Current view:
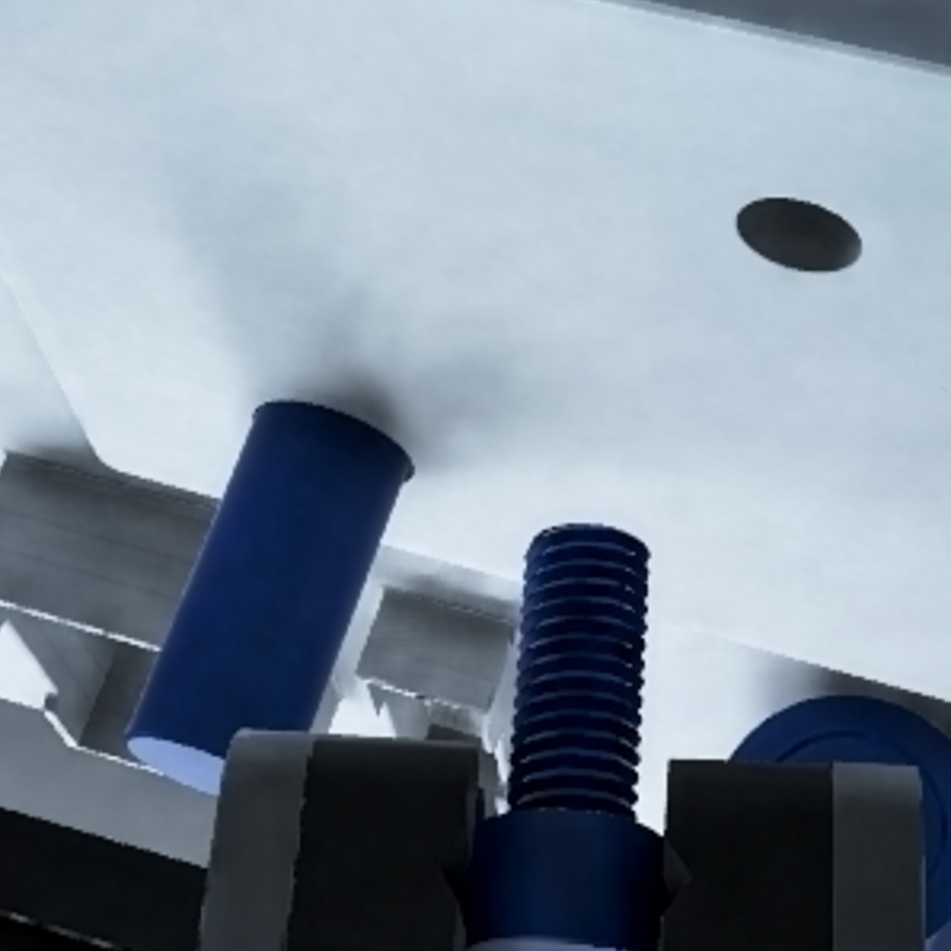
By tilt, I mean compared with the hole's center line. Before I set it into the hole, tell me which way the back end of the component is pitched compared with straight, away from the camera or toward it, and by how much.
Toward the camera by 6°
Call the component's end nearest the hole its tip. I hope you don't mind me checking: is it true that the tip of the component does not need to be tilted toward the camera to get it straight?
No
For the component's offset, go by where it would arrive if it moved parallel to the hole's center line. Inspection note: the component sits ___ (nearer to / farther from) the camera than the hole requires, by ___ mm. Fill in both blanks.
Nearer to, 4 mm
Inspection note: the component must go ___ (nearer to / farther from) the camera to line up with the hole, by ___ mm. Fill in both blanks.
Farther from, 4 mm
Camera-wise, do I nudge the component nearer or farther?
farther
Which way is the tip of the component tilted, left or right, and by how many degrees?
Left, 13 degrees
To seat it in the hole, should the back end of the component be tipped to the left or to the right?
left
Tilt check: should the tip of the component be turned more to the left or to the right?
right
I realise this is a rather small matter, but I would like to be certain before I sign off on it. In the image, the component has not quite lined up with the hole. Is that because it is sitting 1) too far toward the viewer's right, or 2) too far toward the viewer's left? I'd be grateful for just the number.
2
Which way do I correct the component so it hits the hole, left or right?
right
